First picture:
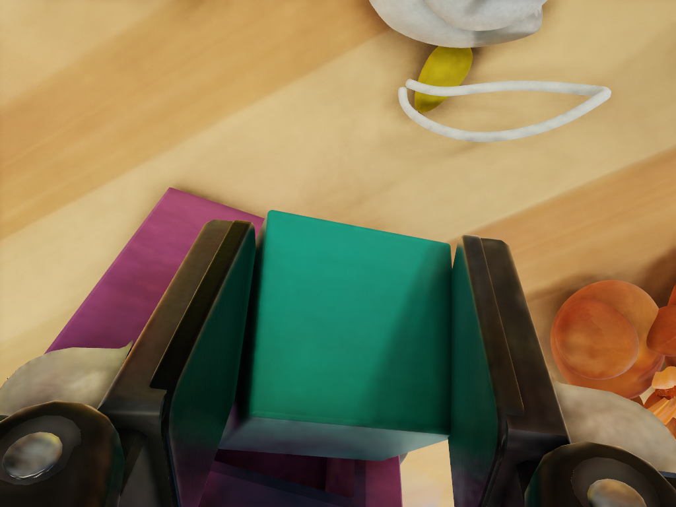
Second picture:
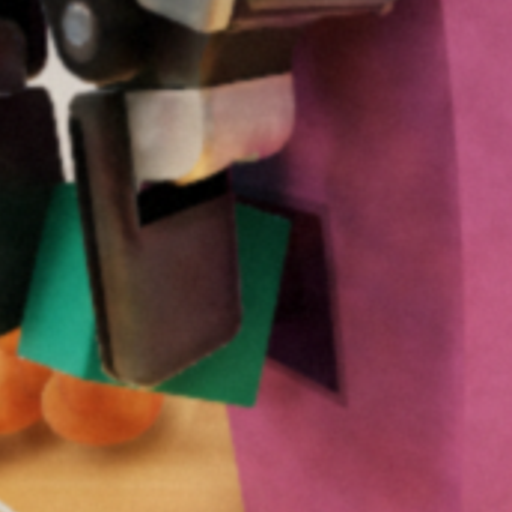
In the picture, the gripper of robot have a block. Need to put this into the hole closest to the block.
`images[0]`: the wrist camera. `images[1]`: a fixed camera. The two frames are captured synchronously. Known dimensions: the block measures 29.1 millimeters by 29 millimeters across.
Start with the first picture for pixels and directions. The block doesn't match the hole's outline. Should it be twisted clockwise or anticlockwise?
clockwise

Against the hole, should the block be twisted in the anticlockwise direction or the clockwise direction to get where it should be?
clockwise

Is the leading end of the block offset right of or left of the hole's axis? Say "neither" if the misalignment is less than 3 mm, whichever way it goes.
neither

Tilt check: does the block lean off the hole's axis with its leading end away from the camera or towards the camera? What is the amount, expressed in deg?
31° away

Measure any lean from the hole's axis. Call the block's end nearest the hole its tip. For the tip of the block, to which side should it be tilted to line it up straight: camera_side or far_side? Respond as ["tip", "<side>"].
["tip", "camera_side"]

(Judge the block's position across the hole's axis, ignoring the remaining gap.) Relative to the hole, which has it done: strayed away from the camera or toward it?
away
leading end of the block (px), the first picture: [306, 370]
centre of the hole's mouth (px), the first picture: [278, 407]
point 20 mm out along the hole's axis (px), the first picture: [312, 324]
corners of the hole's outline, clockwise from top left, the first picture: [216, 333], [356, 375], [354, 498], [174, 449]
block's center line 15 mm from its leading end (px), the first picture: [332, 347]
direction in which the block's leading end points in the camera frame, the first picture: [-0.32, 0.42, 0.85]
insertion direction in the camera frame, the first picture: [-0.33, 0.82, 0.47]
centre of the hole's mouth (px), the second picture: [272, 286]
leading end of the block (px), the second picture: [223, 308]
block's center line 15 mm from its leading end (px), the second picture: [145, 289]
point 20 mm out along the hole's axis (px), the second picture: [171, 328]
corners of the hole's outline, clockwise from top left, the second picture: [209, 188], [320, 215], [339, 394], [235, 340]
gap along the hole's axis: 8.9 mm
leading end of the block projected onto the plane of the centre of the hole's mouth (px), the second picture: [265, 291]
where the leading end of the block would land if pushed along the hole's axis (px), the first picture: [291, 405]

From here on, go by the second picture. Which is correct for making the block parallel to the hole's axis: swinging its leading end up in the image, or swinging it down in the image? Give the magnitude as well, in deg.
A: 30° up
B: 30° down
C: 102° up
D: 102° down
A

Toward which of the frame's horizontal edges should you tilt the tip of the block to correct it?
Toward the top edge

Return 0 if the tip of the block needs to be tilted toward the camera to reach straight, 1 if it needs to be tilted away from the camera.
0

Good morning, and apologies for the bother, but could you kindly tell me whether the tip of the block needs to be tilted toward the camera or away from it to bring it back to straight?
Toward
